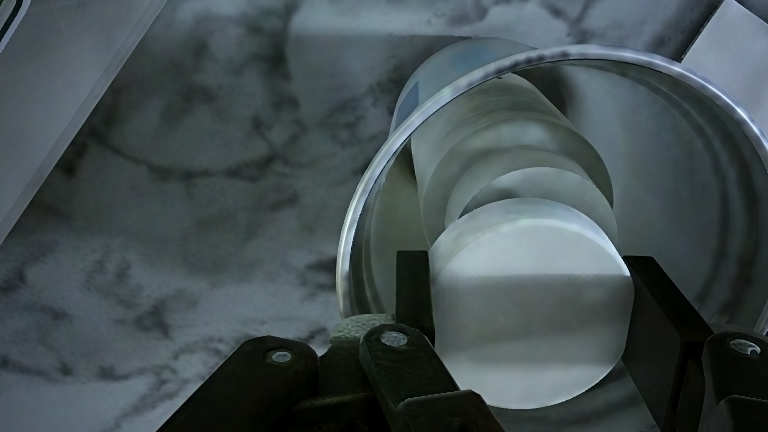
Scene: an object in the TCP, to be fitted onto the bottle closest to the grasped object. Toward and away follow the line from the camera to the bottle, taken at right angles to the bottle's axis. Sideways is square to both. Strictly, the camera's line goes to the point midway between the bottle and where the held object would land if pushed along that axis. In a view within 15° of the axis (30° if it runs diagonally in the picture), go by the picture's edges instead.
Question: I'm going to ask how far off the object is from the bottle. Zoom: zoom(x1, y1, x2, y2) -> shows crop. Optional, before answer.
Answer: zoom(340, 62, 710, 432)
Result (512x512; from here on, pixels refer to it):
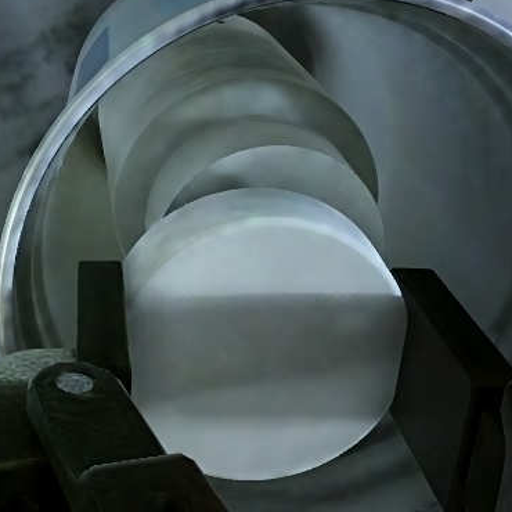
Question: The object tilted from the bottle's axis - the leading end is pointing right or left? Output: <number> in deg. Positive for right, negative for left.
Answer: 0
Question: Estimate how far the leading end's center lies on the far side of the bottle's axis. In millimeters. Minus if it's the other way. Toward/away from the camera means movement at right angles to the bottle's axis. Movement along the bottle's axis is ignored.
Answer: 2.7
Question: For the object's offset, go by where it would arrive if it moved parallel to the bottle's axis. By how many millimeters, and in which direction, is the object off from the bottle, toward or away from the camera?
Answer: 2.7 mm away from the camera
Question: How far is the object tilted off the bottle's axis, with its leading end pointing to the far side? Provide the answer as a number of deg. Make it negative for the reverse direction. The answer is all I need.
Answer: 0
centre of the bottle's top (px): (268, 255)
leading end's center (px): (246, 318)
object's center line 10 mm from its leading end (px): (257, 348)
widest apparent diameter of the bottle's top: 234 px
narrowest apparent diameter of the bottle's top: 205 px
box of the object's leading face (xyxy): [105, 187, 388, 438]
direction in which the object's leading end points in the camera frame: [0.00, -0.37, 0.93]
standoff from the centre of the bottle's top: 13.1 mm
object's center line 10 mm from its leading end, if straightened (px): (258, 348)
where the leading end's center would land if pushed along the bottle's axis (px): (233, 284)
